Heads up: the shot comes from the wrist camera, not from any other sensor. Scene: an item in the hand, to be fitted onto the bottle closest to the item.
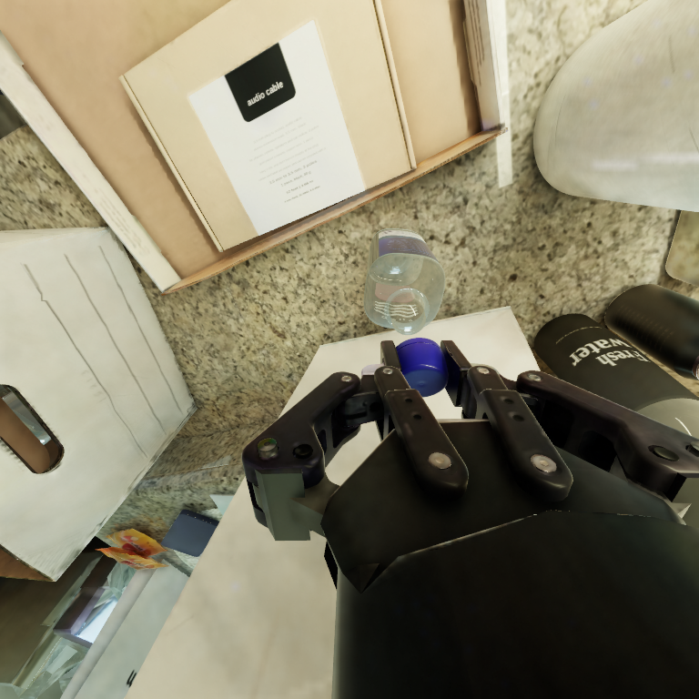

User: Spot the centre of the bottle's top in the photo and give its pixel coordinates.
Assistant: (408,320)
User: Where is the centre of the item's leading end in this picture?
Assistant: (416,354)
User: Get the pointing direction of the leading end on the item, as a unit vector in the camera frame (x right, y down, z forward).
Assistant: [0.02, -0.72, 0.69]
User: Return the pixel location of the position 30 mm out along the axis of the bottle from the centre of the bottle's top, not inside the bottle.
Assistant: (413,342)
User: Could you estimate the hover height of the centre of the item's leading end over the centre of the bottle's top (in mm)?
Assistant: 37.1
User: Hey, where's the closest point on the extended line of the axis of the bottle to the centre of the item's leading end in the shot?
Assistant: (414,349)
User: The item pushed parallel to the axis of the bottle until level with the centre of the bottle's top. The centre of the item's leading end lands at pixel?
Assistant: (409,325)
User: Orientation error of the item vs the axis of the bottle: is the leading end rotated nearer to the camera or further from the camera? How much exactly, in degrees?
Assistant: 14.5° nearer
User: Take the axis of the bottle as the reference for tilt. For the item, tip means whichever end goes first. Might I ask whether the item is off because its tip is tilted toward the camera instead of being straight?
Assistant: Yes
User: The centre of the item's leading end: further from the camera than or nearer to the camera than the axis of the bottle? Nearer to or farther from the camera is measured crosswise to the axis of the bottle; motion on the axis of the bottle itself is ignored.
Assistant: Further
